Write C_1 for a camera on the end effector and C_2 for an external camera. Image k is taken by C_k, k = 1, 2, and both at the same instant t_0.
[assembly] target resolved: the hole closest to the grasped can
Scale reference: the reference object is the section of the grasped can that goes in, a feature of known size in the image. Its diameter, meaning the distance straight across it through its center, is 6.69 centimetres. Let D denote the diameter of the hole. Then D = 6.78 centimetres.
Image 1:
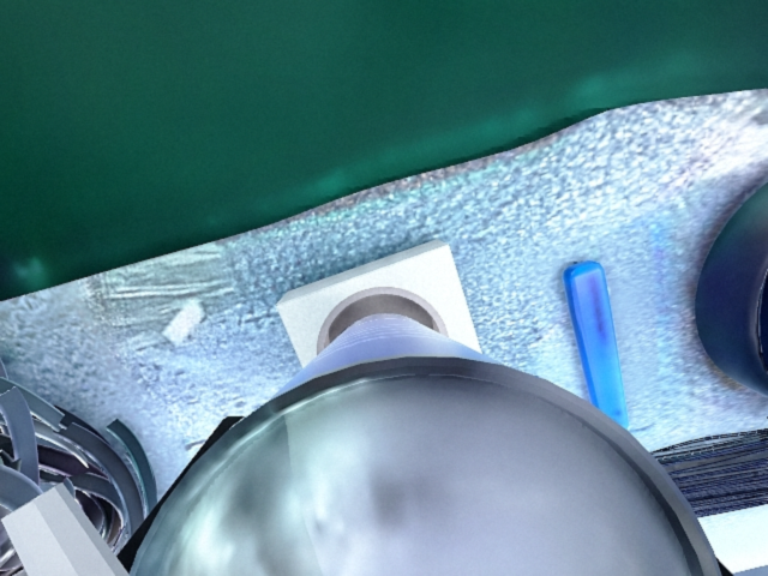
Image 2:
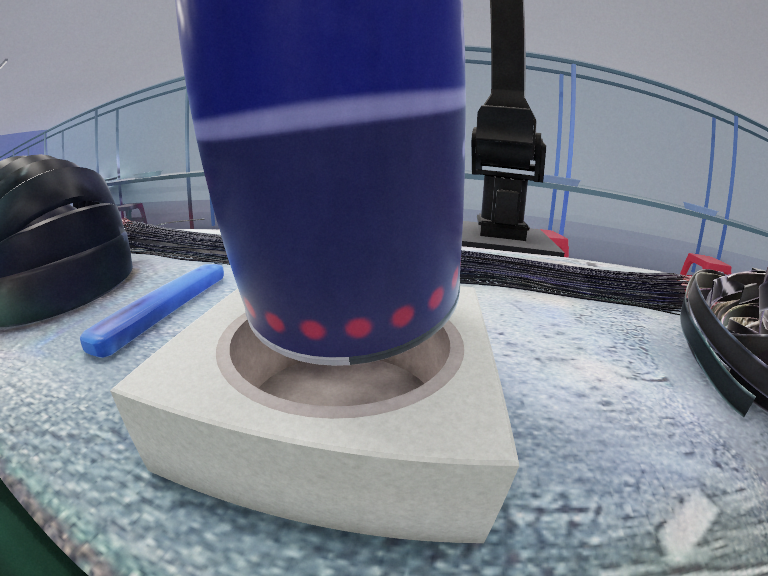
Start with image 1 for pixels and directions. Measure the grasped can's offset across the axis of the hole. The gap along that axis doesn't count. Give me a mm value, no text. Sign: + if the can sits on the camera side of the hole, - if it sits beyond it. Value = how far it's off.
-8.3
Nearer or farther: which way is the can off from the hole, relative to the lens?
Farther
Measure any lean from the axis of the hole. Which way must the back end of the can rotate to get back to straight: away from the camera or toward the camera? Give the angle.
Away from the camera, 15°
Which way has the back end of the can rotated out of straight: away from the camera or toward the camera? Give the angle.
Toward the camera, 15°
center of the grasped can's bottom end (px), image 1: (386, 375)
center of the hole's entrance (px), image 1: (383, 351)
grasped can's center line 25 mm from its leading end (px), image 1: (387, 385)
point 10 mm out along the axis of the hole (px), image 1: (384, 358)
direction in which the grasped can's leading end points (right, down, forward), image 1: [-0.02, 0.04, 1.00]
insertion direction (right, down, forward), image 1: [-0.05, -0.22, 0.97]
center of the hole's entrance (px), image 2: (339, 334)
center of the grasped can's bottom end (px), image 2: (351, 287)
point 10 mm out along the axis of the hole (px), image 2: (338, 305)
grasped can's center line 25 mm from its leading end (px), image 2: (341, 213)
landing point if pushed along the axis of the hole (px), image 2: (351, 323)
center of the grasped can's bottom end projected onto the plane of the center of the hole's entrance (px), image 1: (385, 365)
